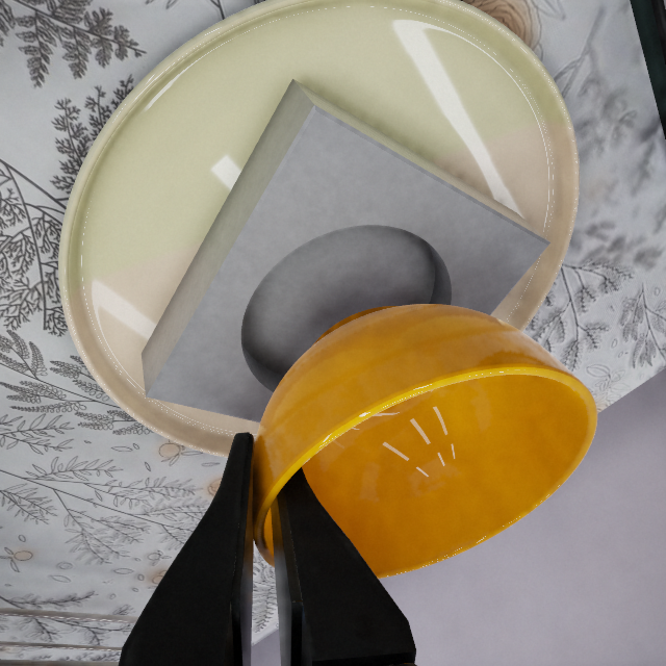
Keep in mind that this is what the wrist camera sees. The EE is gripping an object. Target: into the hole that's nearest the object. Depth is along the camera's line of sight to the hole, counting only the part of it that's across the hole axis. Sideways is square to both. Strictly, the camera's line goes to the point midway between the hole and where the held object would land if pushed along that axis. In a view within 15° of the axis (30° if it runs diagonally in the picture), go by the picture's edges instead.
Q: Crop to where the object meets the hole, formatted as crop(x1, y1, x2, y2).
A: crop(180, 190, 570, 580)
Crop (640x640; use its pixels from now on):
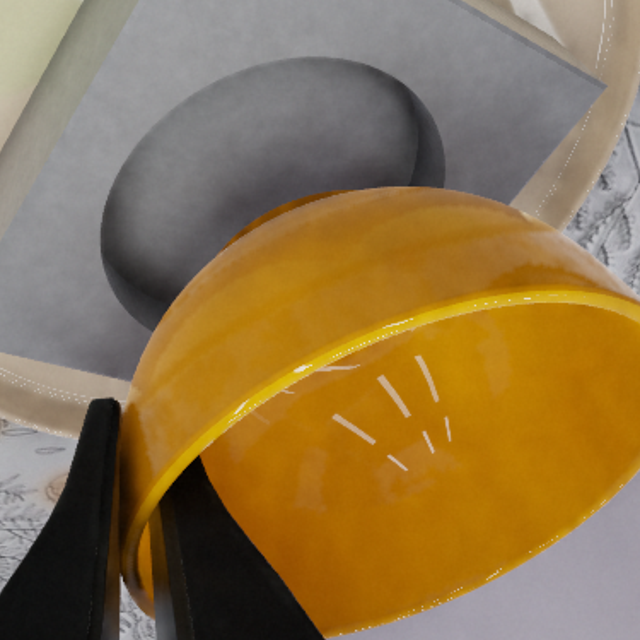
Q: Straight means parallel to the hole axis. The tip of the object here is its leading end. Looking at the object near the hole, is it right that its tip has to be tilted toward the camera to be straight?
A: No
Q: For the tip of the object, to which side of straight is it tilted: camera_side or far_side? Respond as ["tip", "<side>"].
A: ["tip", "camera_side"]
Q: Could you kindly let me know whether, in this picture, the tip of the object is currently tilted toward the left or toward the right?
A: The tip is tilted toward the right.
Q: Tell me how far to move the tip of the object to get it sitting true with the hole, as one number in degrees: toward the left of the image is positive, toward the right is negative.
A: 3°
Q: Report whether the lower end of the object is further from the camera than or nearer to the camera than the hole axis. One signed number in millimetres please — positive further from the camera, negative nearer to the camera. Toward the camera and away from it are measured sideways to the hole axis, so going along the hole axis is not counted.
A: 6.1
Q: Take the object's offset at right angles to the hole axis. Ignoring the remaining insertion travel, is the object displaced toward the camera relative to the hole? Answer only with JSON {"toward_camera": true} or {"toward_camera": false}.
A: {"toward_camera": false}
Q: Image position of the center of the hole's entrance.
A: [279, 219]
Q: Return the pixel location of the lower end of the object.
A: [312, 278]
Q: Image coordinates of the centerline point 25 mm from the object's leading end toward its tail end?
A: [351, 363]
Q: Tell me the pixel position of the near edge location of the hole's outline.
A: [207, 85]
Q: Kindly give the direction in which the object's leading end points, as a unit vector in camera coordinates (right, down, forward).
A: [-0.29, -0.68, 0.67]
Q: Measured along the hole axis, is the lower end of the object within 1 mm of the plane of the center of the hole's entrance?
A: no
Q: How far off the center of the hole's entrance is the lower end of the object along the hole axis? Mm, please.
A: 16.0 mm
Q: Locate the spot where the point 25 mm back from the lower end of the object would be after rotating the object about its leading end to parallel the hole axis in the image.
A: [353, 354]
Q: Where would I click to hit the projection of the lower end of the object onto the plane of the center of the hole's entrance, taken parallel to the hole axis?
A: [289, 235]
